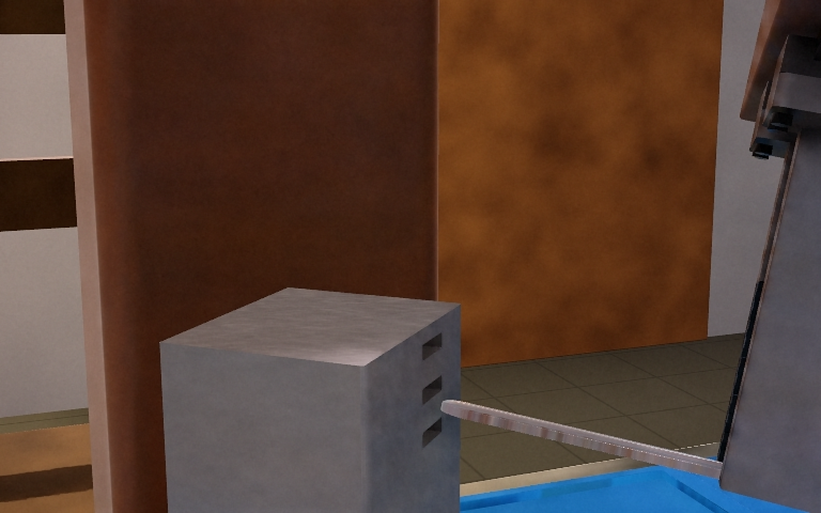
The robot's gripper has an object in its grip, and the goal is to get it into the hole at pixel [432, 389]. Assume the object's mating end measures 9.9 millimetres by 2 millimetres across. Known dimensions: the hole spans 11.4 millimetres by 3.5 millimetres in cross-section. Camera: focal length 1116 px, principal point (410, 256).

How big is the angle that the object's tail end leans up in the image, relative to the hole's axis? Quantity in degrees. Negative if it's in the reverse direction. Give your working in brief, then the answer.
Leading end at (441, 404)
50 mm back along its center line: (674, 459)
If it were straight, that would be at (675, 435)
The difference has a component of 25.0 px down in the image
At about 4.97 px/mm, that's 25.0 / 4.97 = 5.0 mm
Its tail end leans asin(5.0 / 50) = 6° that way, so its leading end points up in the image
Answer: -6

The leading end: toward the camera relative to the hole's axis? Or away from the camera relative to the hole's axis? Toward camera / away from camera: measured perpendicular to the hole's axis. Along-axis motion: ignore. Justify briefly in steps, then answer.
Leading end at (441, 404), hole at (432, 389)
Gap along the axis ≈ 1.7 mm
Pushed straight in, it lands at (434, 403)
Its miss has a component of 3.7 px away from the camera
Scale that way ≈ 1.6 px/mm
Offset = 3.7 / 1.6 = 2.3 mm
Answer: away

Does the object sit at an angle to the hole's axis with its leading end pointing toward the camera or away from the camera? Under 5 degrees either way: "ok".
toward

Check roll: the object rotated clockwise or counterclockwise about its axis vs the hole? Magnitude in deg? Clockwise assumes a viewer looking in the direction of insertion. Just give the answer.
11 degrees clockwise

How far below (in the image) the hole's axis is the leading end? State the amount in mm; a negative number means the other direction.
+2.9

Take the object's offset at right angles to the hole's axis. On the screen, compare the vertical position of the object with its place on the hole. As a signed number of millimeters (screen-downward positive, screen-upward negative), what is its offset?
+2.9 mm
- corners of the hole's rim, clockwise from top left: (422, 389), (441, 374), (441, 389), (422, 405)
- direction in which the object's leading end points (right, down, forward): [-0.95, -0.19, 0.23]
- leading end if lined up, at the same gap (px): (439, 390)
